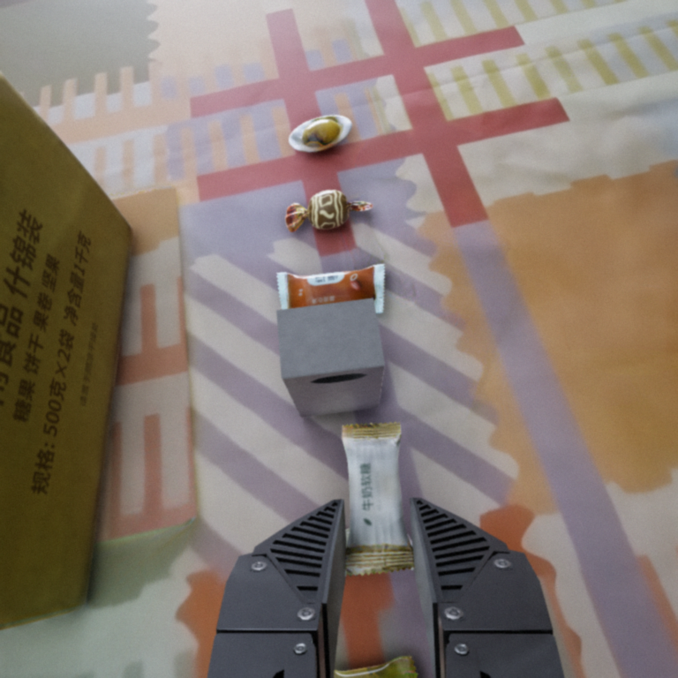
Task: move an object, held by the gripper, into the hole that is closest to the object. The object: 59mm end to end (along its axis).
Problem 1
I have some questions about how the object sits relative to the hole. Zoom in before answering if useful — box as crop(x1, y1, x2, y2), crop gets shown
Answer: crop(170, 280, 500, 610)
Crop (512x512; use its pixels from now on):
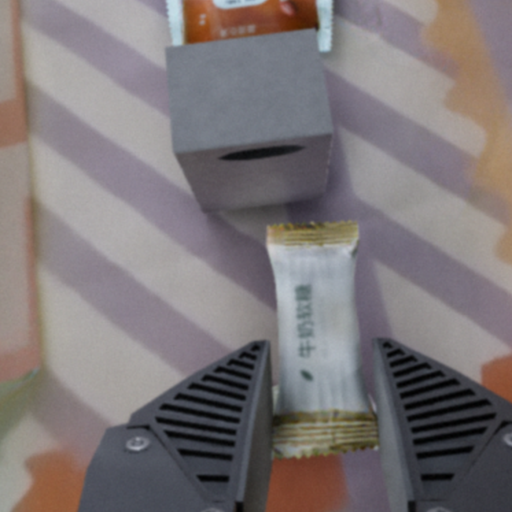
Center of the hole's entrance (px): (262, 153)
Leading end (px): (311, 221)
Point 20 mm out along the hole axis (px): (271, 223)
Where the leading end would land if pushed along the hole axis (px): (301, 156)
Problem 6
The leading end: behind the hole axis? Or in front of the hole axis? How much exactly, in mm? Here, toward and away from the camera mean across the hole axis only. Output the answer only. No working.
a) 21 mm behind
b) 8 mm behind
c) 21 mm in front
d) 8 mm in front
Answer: b
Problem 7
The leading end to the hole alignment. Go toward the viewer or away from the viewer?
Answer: Toward
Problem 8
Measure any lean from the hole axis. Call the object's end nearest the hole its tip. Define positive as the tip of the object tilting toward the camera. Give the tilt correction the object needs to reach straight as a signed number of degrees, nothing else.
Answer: 4
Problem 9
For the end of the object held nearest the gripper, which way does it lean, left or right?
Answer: left
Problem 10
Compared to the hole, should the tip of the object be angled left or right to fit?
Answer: Left.
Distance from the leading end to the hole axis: 13 mm
